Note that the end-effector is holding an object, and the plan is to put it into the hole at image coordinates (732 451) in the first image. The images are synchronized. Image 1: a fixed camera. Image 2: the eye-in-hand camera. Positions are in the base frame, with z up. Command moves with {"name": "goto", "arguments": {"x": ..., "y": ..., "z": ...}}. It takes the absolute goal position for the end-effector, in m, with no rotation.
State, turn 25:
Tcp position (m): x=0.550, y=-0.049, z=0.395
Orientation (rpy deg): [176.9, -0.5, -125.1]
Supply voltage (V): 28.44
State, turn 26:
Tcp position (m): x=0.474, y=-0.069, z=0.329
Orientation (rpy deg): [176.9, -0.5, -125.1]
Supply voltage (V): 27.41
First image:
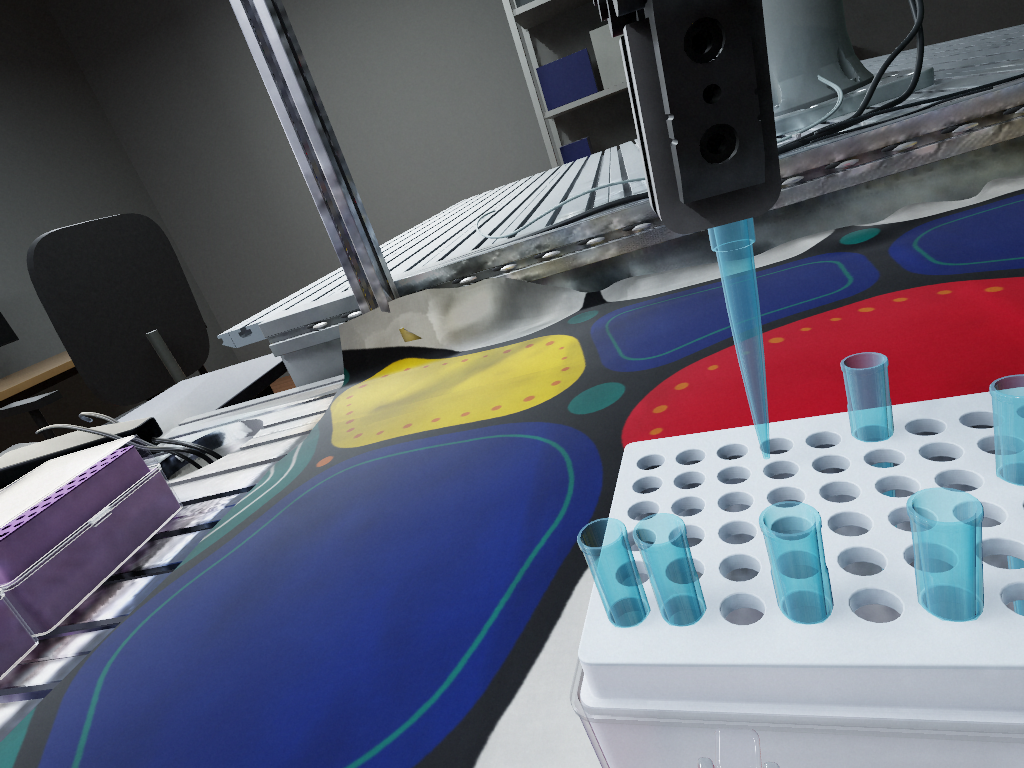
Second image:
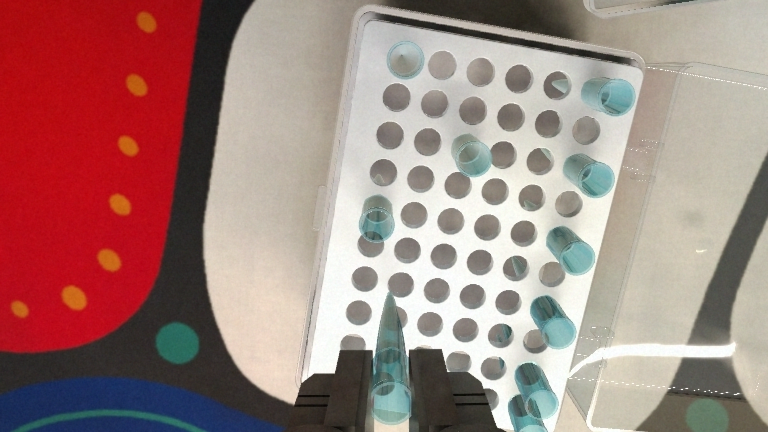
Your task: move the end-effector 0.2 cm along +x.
{"name": "goto", "arguments": {"x": 0.476, "y": -0.069, "z": 0.329}}
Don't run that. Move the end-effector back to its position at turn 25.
{"name": "goto", "arguments": {"x": 0.550, "y": -0.049, "z": 0.395}}
